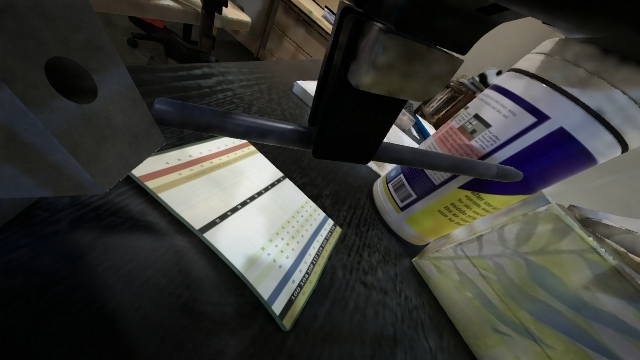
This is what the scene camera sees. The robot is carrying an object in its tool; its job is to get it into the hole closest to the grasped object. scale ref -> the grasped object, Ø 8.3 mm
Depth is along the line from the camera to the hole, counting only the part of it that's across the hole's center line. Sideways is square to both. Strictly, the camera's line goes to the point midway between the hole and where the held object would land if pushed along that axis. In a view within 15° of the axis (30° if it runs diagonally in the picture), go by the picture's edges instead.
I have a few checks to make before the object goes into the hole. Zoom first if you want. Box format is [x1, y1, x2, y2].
[0, 0, 320, 320]
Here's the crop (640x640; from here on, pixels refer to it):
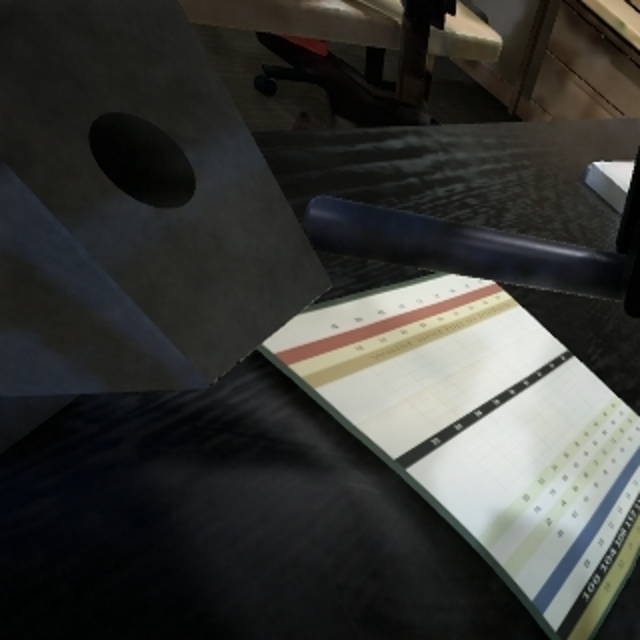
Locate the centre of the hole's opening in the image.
(148, 163)
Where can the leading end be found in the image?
(318, 224)
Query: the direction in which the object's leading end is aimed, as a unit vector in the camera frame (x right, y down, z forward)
[-0.96, -0.12, -0.27]
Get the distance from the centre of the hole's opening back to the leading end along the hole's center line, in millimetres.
15.8
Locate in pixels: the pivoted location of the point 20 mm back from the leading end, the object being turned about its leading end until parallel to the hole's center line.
(457, 221)
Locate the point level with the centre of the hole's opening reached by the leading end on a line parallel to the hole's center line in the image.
(205, 226)
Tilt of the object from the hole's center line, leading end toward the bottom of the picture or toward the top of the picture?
Up
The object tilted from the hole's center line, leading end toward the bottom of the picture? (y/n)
No
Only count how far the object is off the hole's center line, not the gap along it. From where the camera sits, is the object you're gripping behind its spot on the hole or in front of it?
Behind
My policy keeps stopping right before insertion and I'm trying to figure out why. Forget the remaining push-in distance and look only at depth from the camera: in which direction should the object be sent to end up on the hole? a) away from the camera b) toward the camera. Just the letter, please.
b
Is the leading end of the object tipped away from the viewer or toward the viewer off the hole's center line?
Toward
